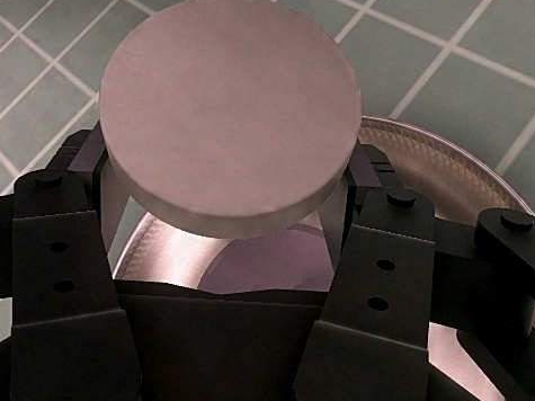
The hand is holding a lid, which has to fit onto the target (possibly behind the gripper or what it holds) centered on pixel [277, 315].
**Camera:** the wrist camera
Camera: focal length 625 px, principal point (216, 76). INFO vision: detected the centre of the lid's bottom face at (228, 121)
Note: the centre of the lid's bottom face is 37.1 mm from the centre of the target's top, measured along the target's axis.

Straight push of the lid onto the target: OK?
Not yet. Swing the lid's back end 22.8 degrees left, pivoting on its leading end. Move the lid 2.5 mm left and 30.8 mm down in the image. Then guide it straight on.
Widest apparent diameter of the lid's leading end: 246 px
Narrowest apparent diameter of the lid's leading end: 212 px
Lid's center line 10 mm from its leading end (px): (230, 95)
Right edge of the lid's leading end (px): (350, 120)
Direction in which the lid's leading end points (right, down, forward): [-0.01, 0.57, 0.82]
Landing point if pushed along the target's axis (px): (280, 192)
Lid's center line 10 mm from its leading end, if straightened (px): (211, 96)
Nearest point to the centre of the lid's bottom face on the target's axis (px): (218, 262)
